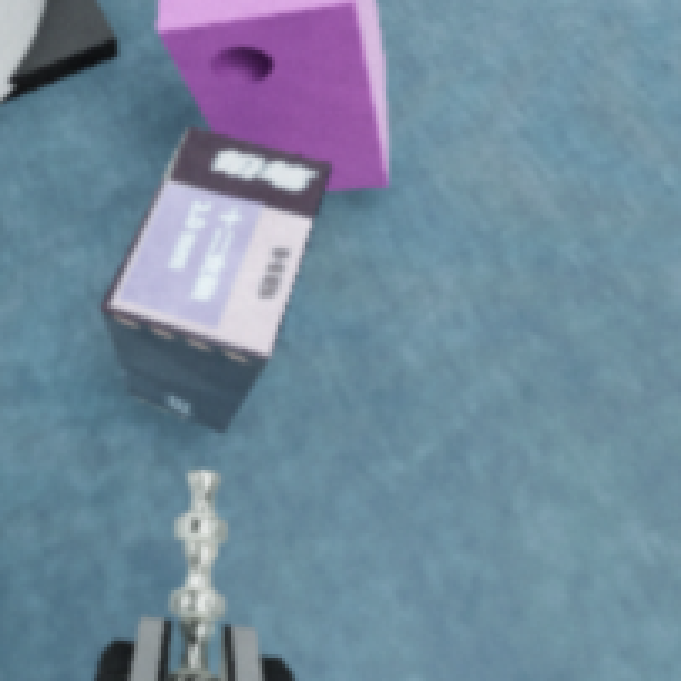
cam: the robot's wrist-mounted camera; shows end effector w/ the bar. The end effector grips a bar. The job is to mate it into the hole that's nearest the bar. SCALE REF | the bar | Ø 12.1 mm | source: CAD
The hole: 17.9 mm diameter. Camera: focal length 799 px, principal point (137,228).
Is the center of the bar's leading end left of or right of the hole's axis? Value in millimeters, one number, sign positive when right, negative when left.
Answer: -5
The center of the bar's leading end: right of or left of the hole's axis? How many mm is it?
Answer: 5 mm left
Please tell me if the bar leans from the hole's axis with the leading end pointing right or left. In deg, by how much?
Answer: 0°
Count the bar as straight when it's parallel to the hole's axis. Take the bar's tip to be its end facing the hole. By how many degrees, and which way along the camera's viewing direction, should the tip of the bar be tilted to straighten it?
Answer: 9° toward the camera
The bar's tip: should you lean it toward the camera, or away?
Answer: toward
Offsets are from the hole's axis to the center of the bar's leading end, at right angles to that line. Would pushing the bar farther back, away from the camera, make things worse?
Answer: Yes
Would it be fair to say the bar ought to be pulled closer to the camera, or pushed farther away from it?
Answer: pulled
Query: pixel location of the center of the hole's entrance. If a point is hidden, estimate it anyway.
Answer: (241,65)
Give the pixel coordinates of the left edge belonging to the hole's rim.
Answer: (210,65)
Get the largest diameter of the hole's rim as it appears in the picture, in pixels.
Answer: 63
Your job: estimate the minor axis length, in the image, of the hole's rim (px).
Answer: 36
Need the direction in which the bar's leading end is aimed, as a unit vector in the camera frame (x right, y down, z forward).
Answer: [0.09, -0.85, 0.52]
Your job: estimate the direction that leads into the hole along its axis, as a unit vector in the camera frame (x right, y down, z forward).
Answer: [0.08, -0.92, 0.38]
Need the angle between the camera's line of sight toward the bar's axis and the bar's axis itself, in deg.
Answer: 75
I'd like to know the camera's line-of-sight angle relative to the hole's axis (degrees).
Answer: 56
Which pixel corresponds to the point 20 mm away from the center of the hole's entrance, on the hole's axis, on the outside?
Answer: (239,127)
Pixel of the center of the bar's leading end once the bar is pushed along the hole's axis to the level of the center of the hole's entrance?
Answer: (224,75)
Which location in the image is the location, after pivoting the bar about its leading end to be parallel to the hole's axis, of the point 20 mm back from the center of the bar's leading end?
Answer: (199,561)
